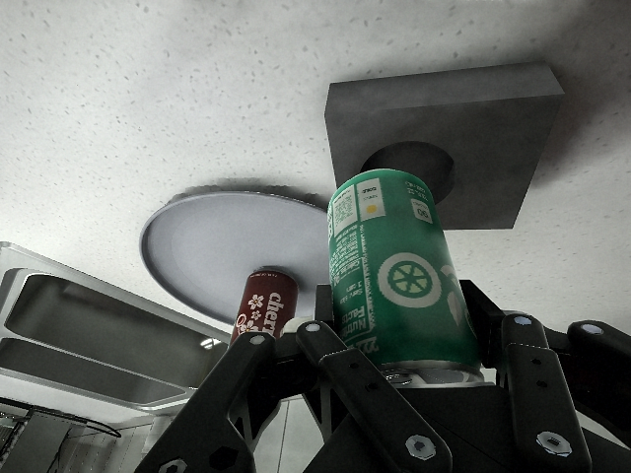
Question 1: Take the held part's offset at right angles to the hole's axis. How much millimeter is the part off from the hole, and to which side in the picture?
17 mm to the left

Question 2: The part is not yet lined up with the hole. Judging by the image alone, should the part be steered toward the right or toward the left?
Toward the right

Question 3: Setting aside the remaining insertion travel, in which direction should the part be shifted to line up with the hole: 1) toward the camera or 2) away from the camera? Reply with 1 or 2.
2

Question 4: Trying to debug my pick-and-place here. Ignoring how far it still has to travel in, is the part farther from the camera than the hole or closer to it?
Closer

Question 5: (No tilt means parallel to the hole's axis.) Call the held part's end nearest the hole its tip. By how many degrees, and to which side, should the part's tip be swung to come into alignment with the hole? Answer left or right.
7.2 degrees, right

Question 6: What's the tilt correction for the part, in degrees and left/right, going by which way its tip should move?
7.2° right

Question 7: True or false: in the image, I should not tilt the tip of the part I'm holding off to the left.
True
